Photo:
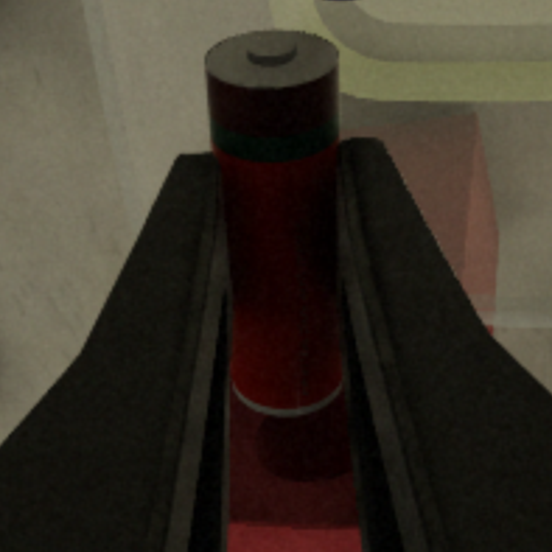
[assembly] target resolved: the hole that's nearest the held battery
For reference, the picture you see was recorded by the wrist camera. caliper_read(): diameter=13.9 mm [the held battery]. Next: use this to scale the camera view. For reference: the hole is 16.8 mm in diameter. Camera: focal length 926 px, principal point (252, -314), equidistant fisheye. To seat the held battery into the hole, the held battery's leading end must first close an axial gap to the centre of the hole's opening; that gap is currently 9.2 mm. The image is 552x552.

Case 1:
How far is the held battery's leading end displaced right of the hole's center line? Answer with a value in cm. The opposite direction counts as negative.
-0.11
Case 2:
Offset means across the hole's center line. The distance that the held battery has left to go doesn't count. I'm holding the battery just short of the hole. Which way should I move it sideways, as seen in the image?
Right.
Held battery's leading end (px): (288, 379)
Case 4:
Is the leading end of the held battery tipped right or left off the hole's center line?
Left
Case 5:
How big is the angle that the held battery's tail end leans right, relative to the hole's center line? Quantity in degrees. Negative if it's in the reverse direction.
11
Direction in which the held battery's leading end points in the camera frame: [0.05, 1.00, 0.06]
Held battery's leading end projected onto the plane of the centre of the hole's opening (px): (303, 422)
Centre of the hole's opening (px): (317, 435)
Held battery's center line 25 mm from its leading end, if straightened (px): (239, 237)
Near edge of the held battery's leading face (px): (300, 416)
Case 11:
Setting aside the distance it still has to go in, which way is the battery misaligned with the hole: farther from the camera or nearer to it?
Farther
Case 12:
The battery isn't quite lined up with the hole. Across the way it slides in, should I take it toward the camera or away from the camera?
toward
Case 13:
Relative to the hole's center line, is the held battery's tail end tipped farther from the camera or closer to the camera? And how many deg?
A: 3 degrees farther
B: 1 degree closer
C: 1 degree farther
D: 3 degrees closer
D
